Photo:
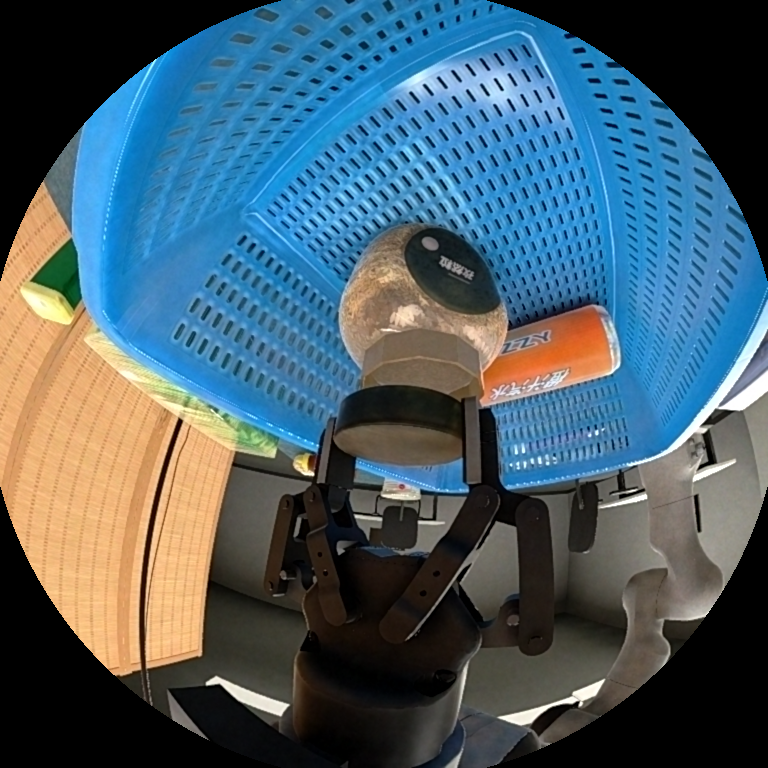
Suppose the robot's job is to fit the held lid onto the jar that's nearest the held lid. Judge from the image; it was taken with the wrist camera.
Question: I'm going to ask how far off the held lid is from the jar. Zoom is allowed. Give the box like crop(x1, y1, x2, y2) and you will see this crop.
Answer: crop(310, 240, 570, 500)
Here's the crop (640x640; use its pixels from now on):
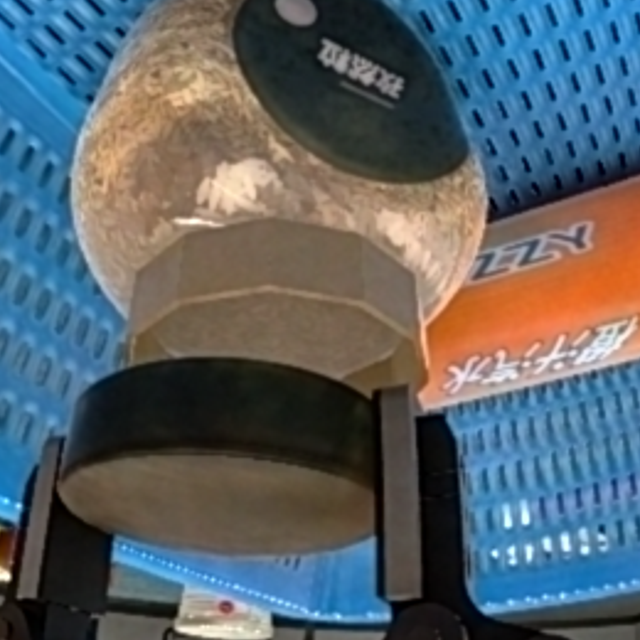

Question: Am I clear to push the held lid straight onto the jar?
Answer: Not yet. Move the held lid 7.5 mm right and 14.7 mm toward the camera. Then slide it straight on.

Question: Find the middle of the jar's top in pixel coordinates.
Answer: (273, 379)

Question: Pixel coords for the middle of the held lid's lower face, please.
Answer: (231, 436)

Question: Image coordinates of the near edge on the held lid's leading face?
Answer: (231, 352)

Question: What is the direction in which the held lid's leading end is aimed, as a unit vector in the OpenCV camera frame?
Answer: [0.10, -0.85, 0.51]

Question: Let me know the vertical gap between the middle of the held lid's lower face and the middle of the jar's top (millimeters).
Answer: 5.9 mm

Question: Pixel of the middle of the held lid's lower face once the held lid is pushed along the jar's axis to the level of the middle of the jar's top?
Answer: (233, 411)

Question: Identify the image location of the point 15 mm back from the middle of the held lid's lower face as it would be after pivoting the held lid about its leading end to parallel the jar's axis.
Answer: (225, 506)
